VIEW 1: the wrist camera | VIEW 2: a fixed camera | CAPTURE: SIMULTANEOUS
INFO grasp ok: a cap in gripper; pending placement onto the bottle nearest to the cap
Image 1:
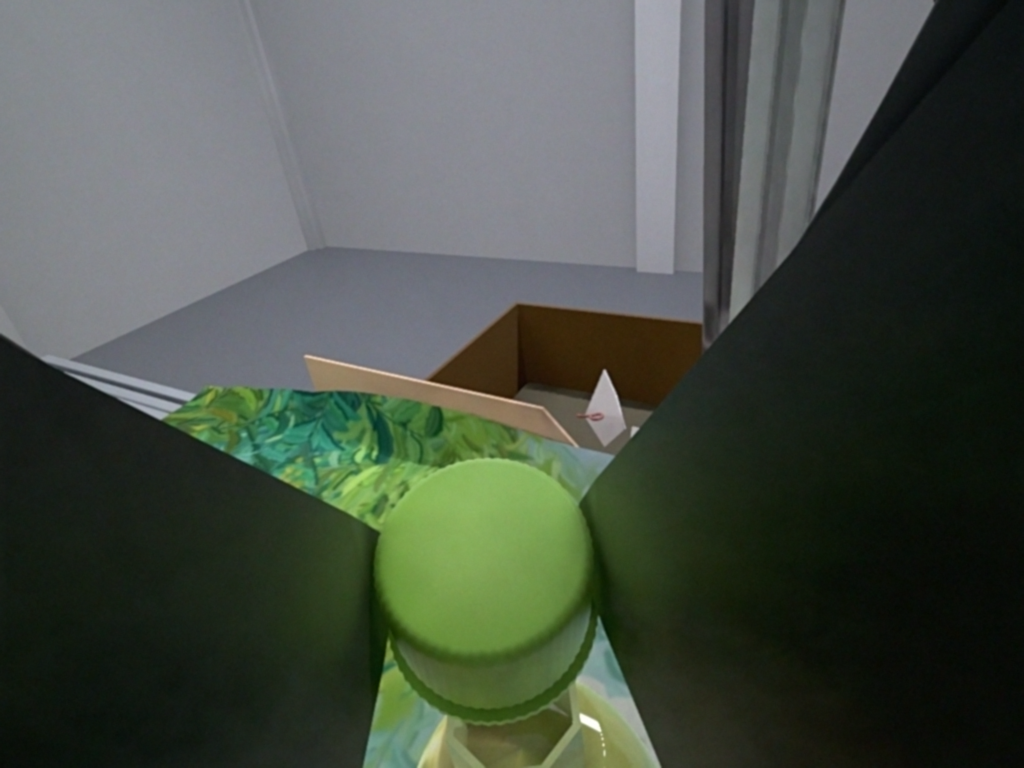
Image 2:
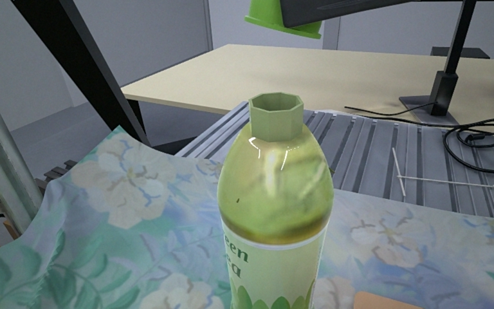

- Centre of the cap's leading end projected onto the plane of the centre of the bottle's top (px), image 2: [280, 100]
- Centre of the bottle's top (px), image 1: [512, 704]
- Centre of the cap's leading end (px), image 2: [282, 29]
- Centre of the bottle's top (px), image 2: [275, 101]
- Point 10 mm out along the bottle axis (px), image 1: [506, 673]
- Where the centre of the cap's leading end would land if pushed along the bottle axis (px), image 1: [516, 718]
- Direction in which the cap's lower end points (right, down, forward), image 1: [0.05, 0.69, 0.72]
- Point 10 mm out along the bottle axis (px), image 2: [275, 80]
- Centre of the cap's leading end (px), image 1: [493, 606]
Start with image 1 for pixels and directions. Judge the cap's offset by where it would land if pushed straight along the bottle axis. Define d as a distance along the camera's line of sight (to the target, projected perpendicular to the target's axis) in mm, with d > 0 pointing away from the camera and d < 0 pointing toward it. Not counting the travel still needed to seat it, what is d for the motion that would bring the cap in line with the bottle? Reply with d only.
2.7
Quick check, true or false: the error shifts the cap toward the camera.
True
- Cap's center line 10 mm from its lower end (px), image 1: [488, 577]
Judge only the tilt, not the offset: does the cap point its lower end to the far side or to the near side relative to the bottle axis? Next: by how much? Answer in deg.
16° to the far side
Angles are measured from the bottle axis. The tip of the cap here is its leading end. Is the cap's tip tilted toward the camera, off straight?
No.
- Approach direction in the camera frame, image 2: [0.04, 0.85, 0.52]
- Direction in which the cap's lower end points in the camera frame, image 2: [-0.21, 0.87, 0.44]
